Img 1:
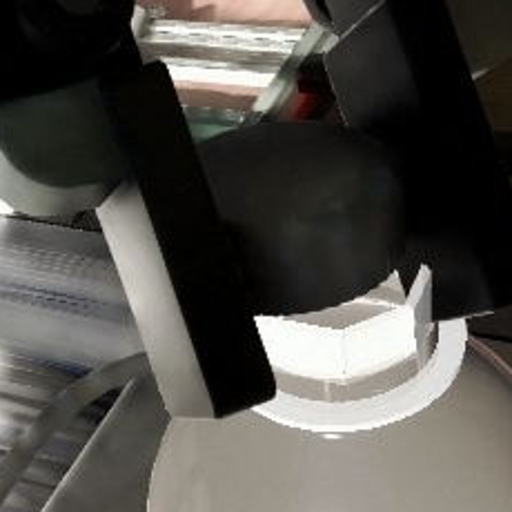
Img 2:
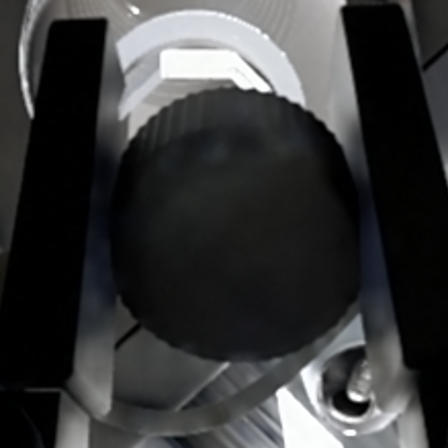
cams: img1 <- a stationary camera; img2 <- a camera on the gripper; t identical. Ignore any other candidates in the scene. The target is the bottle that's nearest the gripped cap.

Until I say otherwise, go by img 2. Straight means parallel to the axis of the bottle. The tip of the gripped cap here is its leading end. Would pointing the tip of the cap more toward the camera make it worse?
Yes
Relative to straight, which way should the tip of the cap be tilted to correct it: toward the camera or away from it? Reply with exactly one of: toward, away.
away
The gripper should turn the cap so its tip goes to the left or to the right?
So the tip goes to the left.
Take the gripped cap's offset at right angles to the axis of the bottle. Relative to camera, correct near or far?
Near
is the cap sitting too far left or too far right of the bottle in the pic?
too far right
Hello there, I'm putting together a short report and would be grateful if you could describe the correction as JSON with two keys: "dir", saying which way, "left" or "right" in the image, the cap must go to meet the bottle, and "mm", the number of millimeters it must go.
{"dir": "left", "mm": 4}
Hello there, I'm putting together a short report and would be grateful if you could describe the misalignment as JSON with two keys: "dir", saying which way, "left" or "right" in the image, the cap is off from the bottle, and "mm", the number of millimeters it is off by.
{"dir": "right", "mm": 4}
